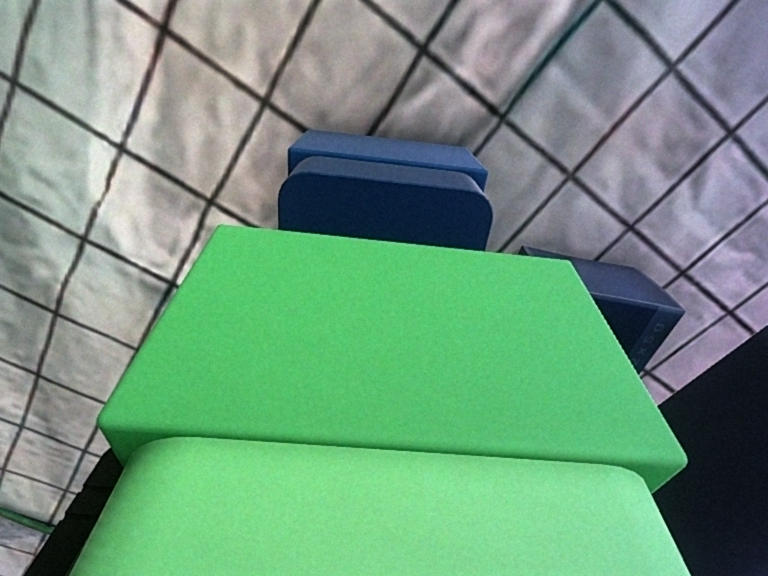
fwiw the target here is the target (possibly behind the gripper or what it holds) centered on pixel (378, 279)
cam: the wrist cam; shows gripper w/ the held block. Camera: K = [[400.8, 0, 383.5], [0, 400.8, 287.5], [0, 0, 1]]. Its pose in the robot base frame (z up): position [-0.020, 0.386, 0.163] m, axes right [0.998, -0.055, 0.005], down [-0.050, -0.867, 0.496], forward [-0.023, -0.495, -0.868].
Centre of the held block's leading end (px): x=379, y=358
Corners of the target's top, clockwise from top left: x=275, y=166, x=502, y=192, x=456, y=364, x=279, y=349
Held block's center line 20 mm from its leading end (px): x=378, y=442
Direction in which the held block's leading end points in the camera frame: [0.01, -0.64, 0.77]
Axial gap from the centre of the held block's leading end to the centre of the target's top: 36.3 mm
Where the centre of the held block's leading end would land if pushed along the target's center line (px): x=380, y=280
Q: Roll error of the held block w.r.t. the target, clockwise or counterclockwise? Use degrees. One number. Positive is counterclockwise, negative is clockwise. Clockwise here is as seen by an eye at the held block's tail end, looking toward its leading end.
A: 0
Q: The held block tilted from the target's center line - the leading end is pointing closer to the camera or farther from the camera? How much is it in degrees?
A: 10 degrees closer
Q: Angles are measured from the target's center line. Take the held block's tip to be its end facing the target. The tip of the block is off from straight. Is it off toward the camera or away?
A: toward
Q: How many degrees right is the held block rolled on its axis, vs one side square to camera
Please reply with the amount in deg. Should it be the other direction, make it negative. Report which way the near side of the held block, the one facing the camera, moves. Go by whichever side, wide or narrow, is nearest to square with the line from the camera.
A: 6
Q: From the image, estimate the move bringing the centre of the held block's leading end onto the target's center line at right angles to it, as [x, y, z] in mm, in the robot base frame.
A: [-0.4, 0.5, 0.0]
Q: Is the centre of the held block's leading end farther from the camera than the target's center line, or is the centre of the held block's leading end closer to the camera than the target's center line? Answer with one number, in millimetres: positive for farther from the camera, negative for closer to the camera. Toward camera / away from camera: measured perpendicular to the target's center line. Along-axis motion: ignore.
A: 0.4
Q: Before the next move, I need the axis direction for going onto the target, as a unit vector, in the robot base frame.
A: [0.00, 0.00, -1.00]
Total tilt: 10 degrees
